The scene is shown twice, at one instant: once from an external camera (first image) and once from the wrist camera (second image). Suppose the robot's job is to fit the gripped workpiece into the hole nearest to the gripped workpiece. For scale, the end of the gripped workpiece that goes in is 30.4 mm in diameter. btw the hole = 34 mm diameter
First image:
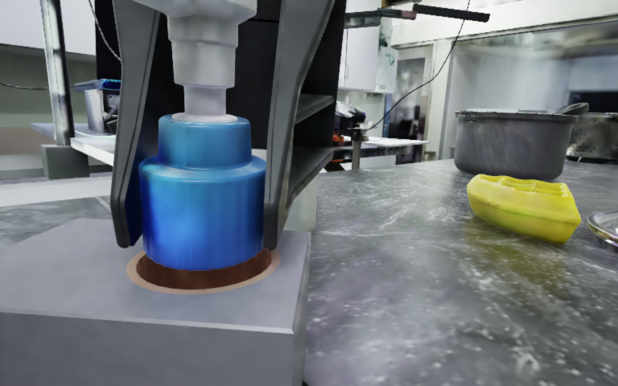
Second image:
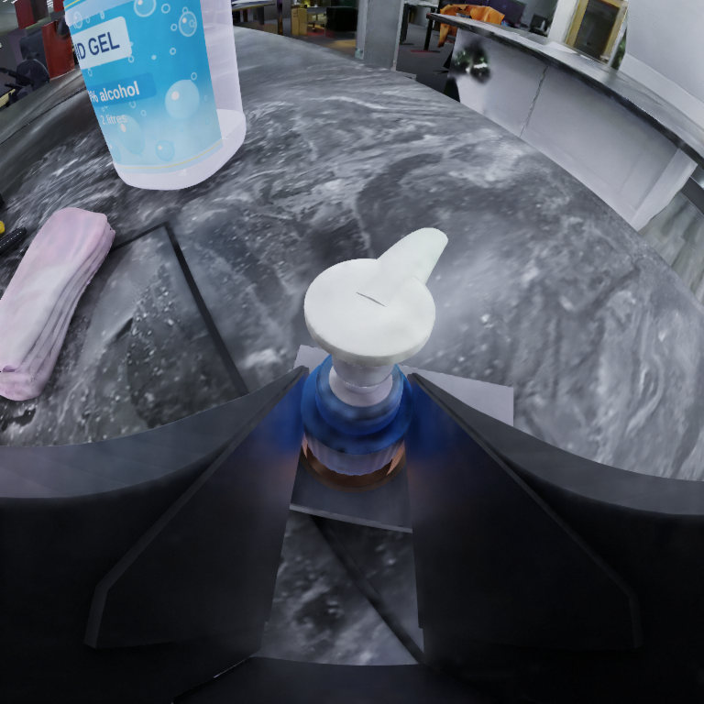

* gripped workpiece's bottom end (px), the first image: [208, 241]
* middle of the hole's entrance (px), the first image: [207, 258]
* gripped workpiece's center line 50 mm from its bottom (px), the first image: [202, 31]
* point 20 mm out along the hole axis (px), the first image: [206, 183]
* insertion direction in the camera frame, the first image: [-0.04, 0.97, 0.22]
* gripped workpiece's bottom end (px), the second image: [354, 429]
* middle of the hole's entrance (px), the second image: [354, 434]
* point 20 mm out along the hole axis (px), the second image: [358, 414]
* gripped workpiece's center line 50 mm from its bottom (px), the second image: [367, 326]
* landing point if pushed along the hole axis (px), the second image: [353, 433]
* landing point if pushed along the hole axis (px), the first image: [208, 258]
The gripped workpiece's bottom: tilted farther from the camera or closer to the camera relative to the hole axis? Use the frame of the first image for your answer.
farther
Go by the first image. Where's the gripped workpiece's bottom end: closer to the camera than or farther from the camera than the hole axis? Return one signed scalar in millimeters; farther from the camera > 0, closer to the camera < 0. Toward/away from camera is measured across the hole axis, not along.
-0.3
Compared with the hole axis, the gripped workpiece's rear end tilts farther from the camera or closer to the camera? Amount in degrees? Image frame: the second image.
farther, 5.7°
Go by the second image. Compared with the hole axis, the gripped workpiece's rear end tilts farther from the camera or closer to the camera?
farther
